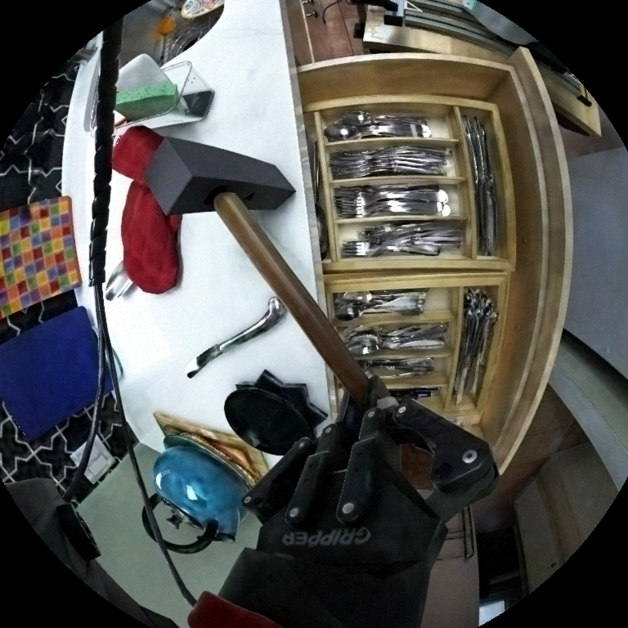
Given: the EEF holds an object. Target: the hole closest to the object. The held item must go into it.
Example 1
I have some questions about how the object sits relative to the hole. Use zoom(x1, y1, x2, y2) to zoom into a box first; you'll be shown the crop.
zoom(170, 170, 270, 270)
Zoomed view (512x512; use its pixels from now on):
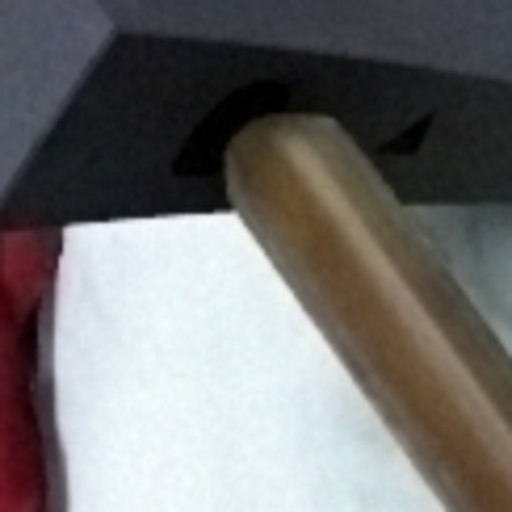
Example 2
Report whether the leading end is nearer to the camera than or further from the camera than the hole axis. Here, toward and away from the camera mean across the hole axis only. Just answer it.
Further
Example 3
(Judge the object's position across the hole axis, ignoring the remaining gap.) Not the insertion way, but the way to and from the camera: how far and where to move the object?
2.6 mm closer to the camera
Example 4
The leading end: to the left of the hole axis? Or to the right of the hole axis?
Right
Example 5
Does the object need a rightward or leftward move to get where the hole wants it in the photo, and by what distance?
Leftward, 2.9 mm
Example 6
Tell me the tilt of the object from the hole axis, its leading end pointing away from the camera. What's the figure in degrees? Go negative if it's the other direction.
-1
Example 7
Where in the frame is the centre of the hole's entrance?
[231, 130]
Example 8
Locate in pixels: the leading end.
[265, 138]
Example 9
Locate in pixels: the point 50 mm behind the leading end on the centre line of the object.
[488, 447]
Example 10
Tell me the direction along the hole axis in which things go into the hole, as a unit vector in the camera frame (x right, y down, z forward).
[-0.59, -0.80, -0.14]
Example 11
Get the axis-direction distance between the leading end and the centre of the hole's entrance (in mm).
2.6 mm
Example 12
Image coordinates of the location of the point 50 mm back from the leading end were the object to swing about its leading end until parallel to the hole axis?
[489, 444]
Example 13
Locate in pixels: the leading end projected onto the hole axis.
[241, 144]
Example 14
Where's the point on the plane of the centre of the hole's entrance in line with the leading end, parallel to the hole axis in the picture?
[255, 124]
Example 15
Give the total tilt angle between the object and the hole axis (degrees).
1 degree
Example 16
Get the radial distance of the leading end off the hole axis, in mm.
3.9 mm
